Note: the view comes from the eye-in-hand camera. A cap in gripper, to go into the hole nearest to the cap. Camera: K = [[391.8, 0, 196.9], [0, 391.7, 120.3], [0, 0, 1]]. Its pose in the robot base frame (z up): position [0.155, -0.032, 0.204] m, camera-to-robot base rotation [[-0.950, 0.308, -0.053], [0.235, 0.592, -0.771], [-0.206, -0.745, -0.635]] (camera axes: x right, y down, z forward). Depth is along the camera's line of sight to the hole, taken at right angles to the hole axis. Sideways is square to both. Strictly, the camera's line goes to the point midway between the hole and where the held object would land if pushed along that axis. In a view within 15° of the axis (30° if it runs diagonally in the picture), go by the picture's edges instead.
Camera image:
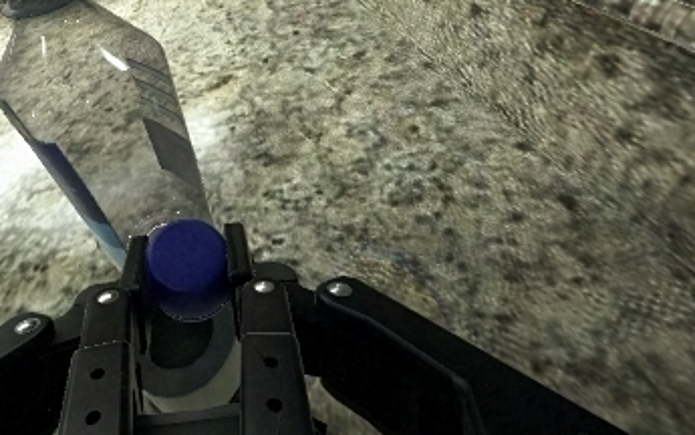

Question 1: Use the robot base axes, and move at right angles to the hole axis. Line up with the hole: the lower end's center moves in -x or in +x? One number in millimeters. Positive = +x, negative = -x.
14.9
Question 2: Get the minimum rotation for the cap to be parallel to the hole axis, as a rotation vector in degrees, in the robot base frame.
[7, 9, 0]
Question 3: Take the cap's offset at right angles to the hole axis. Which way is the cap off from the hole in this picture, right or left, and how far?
Right, 13.8 mm
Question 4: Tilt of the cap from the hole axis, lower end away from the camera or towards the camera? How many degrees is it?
away, 9°
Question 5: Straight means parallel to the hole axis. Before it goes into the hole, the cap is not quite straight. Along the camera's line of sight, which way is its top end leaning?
Toward the camera
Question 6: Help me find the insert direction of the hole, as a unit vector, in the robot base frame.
[0.00, 0.00, -1.00]
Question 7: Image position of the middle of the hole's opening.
(176, 327)
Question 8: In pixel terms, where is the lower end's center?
(192, 280)
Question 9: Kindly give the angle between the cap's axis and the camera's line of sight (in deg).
23°
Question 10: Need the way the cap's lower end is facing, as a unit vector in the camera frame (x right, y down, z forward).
[0.03, 0.71, 0.71]
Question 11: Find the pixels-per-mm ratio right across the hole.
2.4
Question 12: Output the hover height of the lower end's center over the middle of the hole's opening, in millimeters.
36.4 mm
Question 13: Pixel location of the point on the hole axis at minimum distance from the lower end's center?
(152, 286)
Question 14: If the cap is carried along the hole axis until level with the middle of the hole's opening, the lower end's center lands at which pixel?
(210, 321)
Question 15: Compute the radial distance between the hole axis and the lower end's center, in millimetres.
15.1 mm
